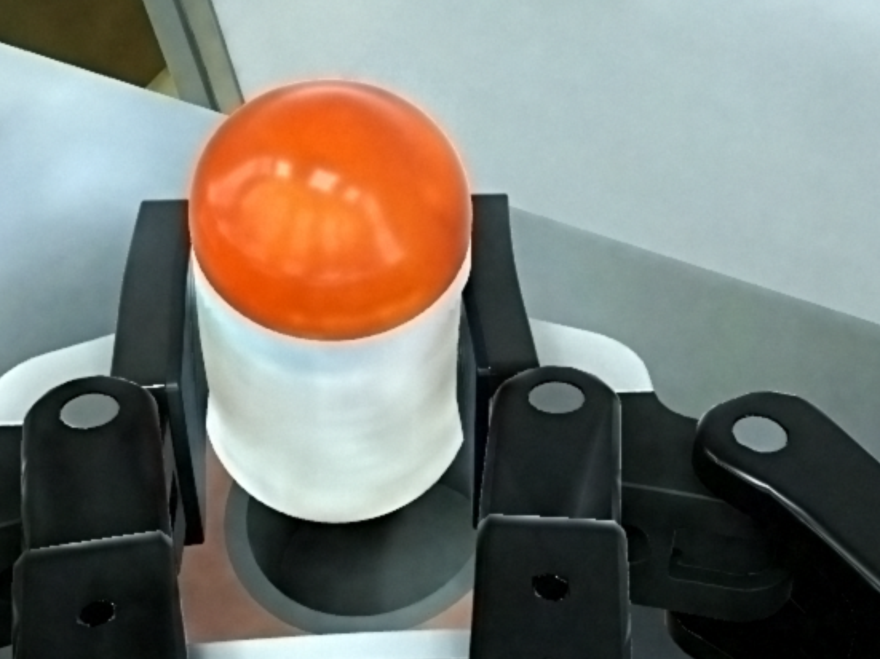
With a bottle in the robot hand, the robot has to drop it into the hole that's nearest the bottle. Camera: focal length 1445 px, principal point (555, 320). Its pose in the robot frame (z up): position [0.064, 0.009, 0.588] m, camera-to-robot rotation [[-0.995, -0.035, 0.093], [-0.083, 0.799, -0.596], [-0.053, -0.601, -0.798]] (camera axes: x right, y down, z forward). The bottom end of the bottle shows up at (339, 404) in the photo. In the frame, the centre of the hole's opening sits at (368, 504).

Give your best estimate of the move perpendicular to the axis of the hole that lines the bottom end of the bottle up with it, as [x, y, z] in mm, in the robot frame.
[-0.5, 1.9, 0.0]
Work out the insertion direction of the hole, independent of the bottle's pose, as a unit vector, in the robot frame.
[0.00, 0.00, -1.00]
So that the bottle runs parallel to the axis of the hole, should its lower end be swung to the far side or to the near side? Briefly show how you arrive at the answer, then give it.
Lower end at (339, 404)
50 mm back along its center line: (331, 197)
If it were straight, that would be at (257, 140)
The difference has a component of 66.5 px to the near side
At about 6.93 px/mm, that's 66.5 / 6.93 = 9.6 mm
Its rear end leans asin(9.6 / 50) = 11° that way, so its lower end points to the far side
Answer: Near side
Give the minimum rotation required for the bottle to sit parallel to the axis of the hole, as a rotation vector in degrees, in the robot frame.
[8, 10, 0]
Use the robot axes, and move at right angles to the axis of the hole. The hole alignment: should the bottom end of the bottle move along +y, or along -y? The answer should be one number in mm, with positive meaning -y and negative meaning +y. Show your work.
Move right ≈ -0.3 mm, along [-0.91, -0.41, 0.00]
Move to the far side ≈ -1.9 mm, along [0.41, -0.91, 0.00]
y: -0.3 × -0.41 + -1.9 × -0.91 = 1.9 mm
Answer: -1.9
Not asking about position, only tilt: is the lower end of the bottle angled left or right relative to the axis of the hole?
Left
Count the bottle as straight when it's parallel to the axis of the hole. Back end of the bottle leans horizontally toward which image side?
Right
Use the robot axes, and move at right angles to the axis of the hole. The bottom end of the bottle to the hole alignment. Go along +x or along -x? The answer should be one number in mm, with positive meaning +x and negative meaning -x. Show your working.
Move right ≈ -0.3 mm, along [-0.91, -0.41, 0.00]
Move to the far side ≈ -1.9 mm, along [0.41, -0.91, 0.00]
x: -0.3 × -0.91 + -1.9 × 0.41 = -0.5 mm
Answer: -0.5
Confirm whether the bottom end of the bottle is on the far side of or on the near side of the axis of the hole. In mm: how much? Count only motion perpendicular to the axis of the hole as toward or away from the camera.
Far side, 1.9 mm
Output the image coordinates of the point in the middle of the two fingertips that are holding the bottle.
(334, 265)
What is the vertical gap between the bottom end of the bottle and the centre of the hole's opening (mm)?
23.2 mm
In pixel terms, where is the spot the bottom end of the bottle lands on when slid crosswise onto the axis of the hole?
(340, 416)
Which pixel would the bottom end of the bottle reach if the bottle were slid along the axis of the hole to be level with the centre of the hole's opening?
(367, 492)
